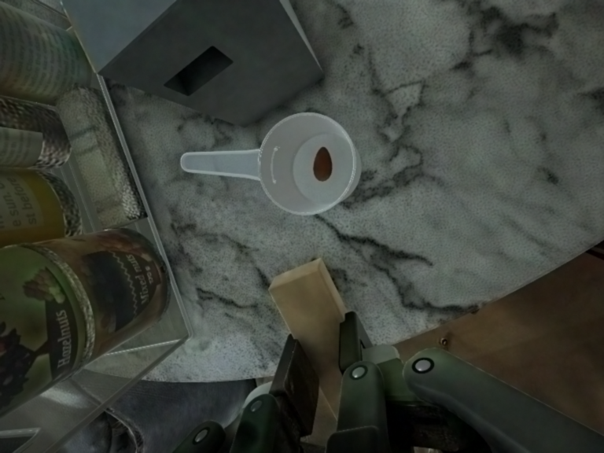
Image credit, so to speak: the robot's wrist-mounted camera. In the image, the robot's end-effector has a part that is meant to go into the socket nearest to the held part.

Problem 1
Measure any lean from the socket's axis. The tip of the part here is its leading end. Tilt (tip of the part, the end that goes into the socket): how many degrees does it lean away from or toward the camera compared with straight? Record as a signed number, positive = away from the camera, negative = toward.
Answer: -7.3°

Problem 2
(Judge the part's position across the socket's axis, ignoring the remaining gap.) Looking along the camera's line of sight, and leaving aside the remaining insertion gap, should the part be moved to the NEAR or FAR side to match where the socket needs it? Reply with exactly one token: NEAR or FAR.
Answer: NEAR
